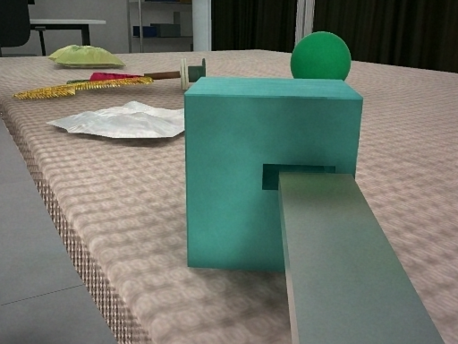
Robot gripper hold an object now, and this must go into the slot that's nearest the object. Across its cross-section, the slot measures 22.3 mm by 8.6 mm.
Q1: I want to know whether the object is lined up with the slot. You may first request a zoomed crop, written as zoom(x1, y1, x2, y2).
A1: zoom(160, 120, 380, 340)
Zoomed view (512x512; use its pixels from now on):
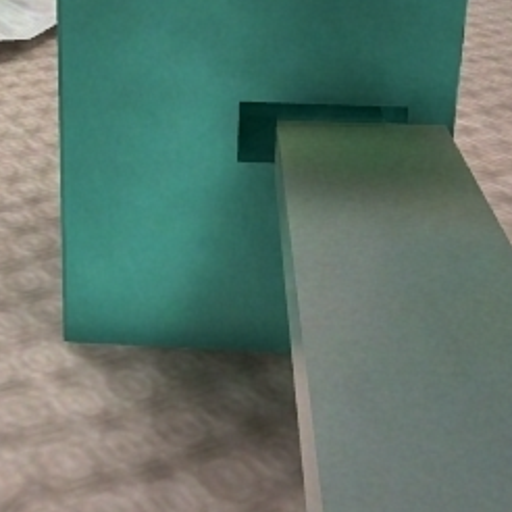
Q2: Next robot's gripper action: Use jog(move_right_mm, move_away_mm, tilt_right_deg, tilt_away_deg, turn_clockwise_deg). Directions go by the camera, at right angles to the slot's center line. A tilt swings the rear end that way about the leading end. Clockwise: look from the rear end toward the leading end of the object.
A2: jog(-4.2, -1.8, 0, 0, 0)
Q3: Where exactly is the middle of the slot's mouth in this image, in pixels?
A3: (321, 134)
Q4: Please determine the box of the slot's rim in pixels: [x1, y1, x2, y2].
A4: [237, 101, 409, 167]
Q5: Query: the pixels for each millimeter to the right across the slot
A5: 7.6
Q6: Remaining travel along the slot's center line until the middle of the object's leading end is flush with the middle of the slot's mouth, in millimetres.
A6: 4.2 mm
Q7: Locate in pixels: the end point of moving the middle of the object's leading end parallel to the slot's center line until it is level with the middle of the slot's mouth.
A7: (355, 139)
